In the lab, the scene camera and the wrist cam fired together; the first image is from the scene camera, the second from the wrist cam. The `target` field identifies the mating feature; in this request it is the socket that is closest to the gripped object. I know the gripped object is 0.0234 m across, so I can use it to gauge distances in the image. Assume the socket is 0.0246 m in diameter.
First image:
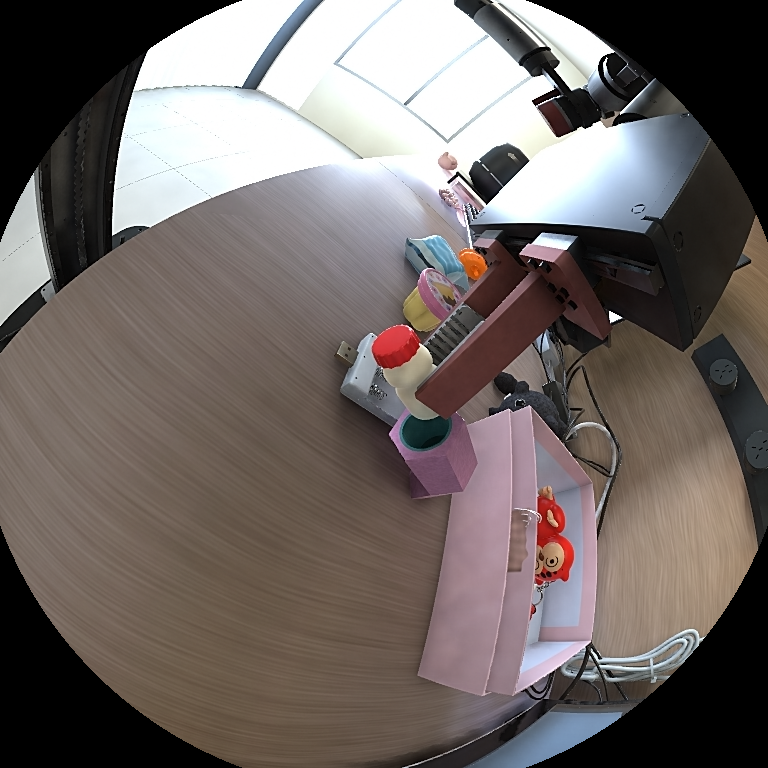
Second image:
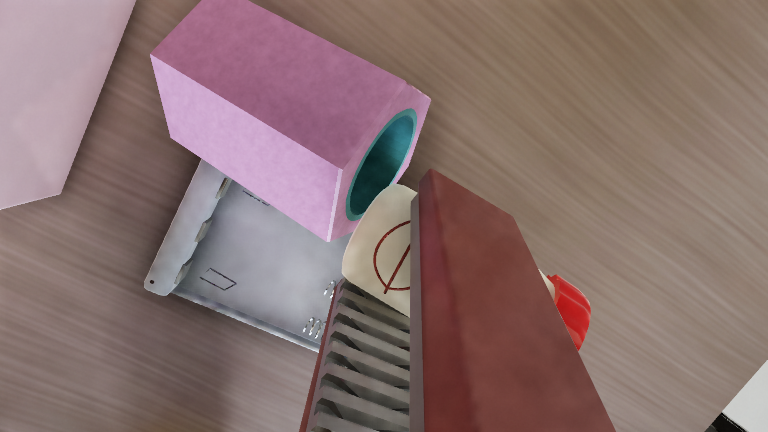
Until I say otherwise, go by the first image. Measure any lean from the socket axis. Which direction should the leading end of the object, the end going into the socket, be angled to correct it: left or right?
left

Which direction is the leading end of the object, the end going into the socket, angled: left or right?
right

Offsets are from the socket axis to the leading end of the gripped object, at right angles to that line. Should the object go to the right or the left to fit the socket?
It should go to the left.

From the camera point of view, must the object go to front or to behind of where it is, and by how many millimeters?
To front, 10.0 mm

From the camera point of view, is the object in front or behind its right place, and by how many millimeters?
Behind, 10.0 mm
